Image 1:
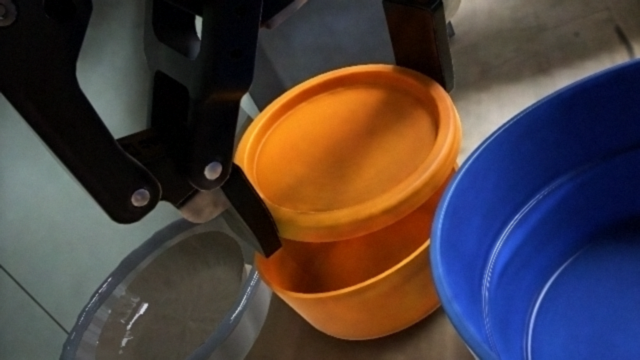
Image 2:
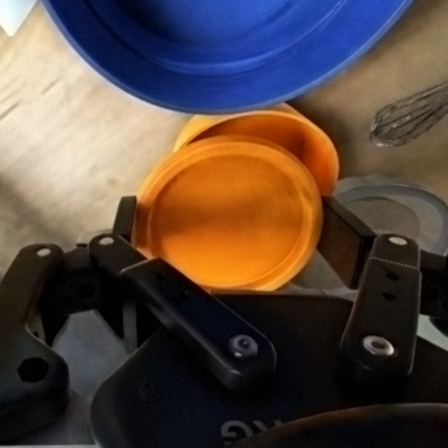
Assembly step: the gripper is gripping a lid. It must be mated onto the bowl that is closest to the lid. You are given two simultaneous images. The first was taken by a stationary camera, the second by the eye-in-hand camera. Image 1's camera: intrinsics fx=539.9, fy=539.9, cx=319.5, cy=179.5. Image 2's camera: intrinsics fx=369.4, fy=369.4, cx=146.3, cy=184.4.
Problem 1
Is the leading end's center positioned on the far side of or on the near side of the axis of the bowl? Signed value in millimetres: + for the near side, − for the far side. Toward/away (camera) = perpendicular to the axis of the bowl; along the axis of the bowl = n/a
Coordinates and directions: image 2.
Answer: -4.2
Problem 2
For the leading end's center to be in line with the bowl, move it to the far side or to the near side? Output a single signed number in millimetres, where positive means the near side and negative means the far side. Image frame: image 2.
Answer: +4.2
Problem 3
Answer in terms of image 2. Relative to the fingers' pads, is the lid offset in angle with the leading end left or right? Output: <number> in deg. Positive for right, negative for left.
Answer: 0
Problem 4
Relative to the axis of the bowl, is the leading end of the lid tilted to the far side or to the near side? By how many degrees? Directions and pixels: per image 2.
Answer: Far side, 15 degrees
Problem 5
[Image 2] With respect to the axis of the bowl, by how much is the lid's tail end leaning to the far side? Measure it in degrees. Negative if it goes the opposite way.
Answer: -15
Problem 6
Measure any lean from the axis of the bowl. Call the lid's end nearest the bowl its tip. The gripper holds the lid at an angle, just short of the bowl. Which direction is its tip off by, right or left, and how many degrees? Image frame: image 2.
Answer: Left, 6 degrees
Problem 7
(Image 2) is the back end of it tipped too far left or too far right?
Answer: right
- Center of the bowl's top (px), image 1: (352, 210)
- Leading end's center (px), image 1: (343, 148)
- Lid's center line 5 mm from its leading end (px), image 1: (339, 137)
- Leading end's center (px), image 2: (225, 223)
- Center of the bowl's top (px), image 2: (248, 185)
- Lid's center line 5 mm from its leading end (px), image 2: (227, 228)
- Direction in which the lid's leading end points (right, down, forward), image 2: [0.03, -0.39, 0.92]
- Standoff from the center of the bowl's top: 16.0 mm
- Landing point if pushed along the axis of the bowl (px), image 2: (221, 198)
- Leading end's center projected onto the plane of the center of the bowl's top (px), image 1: (362, 184)
